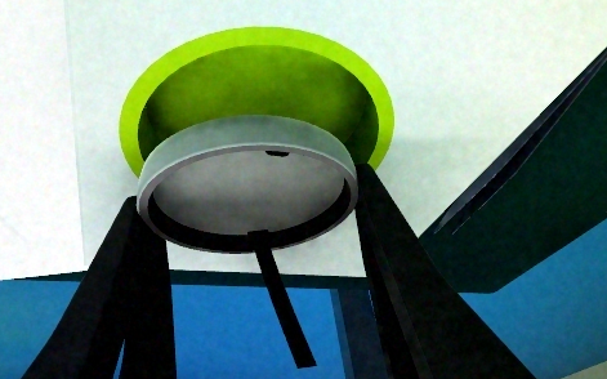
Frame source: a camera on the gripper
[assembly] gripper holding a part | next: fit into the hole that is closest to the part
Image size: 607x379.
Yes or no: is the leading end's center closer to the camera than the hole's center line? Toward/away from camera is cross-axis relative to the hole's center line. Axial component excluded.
no
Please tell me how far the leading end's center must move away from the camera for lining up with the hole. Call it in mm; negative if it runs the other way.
-4.7
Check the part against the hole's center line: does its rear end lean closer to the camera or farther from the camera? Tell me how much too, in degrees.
7 degrees farther
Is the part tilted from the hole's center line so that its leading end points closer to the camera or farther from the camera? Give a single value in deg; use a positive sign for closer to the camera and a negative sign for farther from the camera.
7
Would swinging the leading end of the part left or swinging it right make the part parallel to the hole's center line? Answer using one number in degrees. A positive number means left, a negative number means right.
0
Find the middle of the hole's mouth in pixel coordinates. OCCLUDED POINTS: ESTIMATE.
(263, 148)
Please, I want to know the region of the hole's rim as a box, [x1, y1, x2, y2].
[138, 44, 378, 215]
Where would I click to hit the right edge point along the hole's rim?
(377, 140)
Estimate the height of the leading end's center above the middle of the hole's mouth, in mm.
4.2
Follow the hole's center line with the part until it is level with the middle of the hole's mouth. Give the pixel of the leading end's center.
(249, 163)
